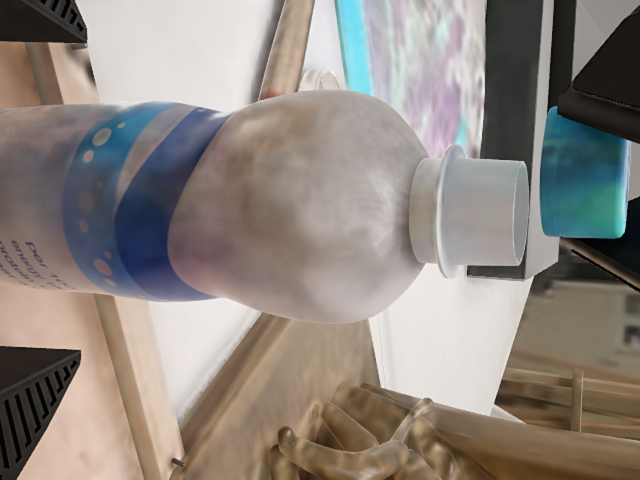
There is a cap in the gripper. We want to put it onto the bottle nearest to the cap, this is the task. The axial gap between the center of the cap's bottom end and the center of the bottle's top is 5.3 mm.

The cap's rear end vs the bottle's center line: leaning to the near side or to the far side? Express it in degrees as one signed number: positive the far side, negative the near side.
-1
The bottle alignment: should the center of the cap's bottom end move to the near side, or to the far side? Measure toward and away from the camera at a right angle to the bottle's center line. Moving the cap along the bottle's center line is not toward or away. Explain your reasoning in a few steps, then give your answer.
Leading end at (549, 172), bottle at (521, 213)
Gap along the axis ≈ 5.3 mm
Pushed straight on, it lands at (526, 172)
Its miss has a component of 3.6 px to the far side
Scale that way ≈ 0.61 px/mm
Offset = 3.6 / 0.61 = 5.9 mm
Final answer: near side
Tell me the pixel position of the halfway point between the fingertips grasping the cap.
(600, 194)
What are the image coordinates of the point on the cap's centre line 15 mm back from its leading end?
(618, 172)
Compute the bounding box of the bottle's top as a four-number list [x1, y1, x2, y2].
[512, 160, 528, 266]
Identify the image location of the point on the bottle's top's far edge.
(528, 212)
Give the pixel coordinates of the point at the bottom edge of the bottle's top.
(518, 266)
